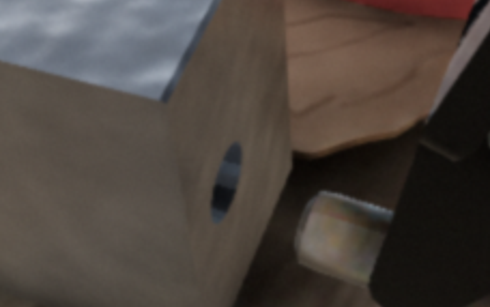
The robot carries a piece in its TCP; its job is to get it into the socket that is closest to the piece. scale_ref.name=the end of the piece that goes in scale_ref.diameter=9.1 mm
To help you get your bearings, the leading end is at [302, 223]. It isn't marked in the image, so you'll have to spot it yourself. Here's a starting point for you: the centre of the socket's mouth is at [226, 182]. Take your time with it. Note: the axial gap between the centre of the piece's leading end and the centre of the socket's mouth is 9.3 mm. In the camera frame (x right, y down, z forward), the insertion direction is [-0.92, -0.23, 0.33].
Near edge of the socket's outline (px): [215, 179]
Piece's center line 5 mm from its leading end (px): [343, 237]
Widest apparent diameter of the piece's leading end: 75 px
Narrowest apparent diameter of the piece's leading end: 11 px
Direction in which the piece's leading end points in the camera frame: [-0.91, -0.29, 0.28]
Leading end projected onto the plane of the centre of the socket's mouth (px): [227, 203]
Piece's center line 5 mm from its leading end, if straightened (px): [344, 235]

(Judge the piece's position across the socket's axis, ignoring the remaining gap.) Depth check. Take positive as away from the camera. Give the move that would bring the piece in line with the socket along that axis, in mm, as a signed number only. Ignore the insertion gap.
-3

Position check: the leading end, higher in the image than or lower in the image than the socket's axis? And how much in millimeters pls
Lower, 2 mm

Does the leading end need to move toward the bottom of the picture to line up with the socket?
No

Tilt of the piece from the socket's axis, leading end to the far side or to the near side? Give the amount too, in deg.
Near side, 3°

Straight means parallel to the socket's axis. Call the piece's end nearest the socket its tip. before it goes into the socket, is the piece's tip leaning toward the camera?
yes
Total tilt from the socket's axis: 5°
